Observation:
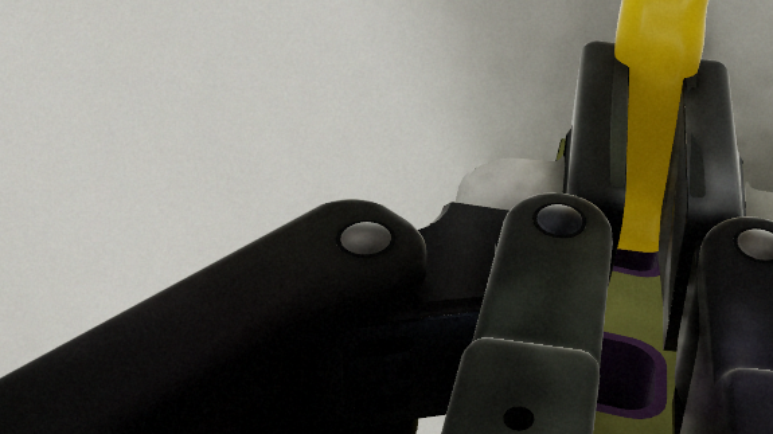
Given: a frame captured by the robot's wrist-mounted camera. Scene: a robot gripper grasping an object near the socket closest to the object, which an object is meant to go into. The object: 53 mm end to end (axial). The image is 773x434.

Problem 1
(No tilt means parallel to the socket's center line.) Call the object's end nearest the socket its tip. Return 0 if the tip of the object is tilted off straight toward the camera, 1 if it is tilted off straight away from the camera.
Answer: 1
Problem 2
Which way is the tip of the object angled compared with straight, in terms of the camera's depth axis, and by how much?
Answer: Away from the camera, 9.3°
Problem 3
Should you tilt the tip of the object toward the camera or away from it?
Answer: toward
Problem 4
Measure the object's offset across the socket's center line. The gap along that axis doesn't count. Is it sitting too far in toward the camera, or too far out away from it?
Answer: Too far out away from it
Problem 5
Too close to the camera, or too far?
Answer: Too far.
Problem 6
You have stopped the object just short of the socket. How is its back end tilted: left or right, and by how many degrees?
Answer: Left, 5.4°
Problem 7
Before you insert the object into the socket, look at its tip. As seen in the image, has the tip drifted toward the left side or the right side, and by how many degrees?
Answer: The right side, 5.4 degrees
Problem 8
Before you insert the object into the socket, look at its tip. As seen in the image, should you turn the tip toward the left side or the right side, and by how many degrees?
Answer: The left side, 5.4 degrees
